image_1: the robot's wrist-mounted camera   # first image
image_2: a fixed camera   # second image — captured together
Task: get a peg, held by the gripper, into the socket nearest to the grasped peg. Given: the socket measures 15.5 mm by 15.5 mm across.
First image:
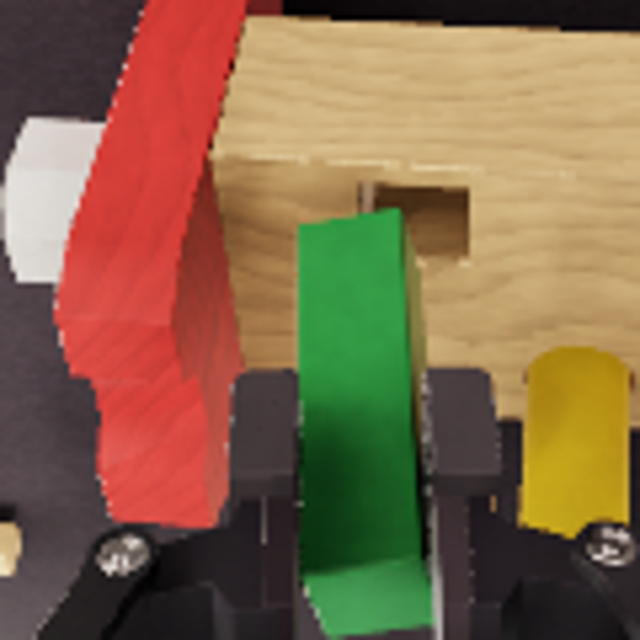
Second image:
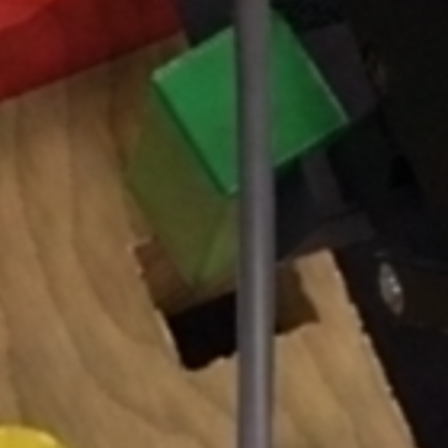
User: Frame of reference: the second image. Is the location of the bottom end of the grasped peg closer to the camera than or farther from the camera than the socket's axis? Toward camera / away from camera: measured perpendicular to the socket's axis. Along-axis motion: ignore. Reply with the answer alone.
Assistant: farther
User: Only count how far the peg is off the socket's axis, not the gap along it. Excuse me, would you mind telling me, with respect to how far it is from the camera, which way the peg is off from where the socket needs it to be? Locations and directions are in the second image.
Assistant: Too far from the camera
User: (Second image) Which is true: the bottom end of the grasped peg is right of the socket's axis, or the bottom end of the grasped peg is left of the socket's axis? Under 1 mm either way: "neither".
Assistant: left
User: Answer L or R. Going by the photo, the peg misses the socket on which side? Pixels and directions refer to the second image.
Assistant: L
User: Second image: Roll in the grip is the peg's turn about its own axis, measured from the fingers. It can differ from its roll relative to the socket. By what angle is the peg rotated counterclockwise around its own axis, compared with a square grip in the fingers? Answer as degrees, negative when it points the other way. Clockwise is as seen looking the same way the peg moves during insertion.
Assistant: 13
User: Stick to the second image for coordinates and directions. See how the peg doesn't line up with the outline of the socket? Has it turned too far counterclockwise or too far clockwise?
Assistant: counterclockwise
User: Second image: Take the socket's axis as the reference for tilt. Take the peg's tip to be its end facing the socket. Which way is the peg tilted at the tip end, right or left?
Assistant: Left
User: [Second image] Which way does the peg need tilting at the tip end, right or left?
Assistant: Right
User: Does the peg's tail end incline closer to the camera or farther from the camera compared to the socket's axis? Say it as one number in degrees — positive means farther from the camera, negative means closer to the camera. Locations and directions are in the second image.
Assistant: -8
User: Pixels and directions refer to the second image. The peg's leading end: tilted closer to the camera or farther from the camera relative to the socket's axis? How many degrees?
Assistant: farther, 8°
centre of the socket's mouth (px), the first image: (414, 223)
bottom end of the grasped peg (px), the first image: (359, 246)
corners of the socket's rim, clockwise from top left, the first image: (358, 183), (469, 190), (468, 262), (363, 255)
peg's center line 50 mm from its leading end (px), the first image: (372, 571)
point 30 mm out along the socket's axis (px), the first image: (392, 397)
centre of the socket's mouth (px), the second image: (224, 283)
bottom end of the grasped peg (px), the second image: (214, 200)
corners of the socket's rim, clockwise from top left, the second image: (130, 246), (262, 195), (317, 320), (185, 372)
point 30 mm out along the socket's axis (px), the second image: (226, 193)
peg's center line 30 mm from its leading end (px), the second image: (233, 147)
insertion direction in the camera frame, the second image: [-0.02, 0.29, 0.96]
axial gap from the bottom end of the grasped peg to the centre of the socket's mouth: 6.4 mm
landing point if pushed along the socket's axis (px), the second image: (213, 219)
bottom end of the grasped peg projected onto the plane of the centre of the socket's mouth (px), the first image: (365, 212)
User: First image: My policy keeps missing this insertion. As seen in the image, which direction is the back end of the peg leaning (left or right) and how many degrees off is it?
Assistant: Right, 9 degrees
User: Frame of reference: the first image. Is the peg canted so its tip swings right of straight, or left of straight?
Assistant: Left
